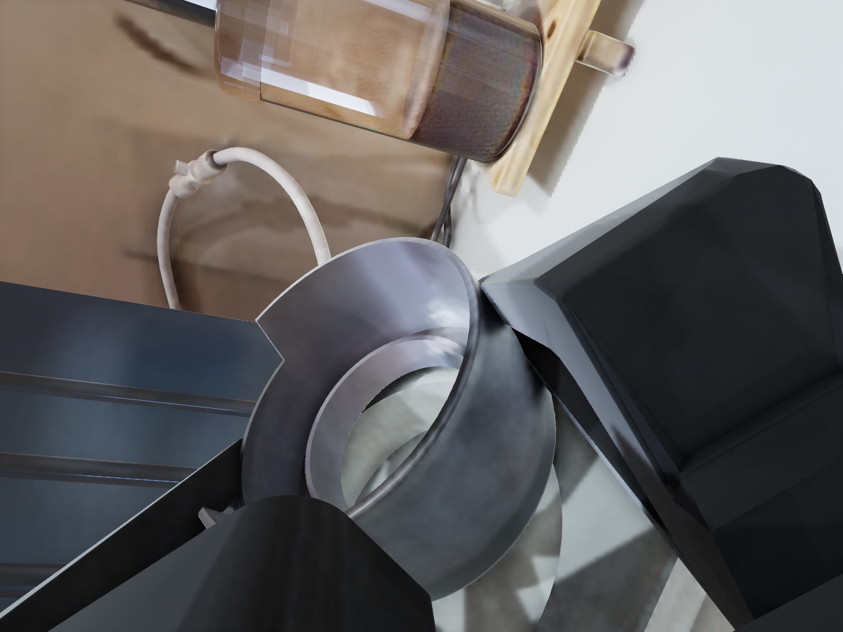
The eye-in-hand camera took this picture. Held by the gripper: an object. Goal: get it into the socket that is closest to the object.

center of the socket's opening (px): (405, 519)
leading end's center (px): (415, 443)
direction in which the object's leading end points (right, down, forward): [0.50, 0.59, 0.63]
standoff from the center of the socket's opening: 4.6 mm
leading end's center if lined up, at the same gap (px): (394, 512)
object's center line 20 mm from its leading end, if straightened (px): (369, 405)
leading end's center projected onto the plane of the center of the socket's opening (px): (424, 451)
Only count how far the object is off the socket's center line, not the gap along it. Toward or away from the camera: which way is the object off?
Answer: Away from the camera
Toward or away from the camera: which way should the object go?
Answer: Toward the camera
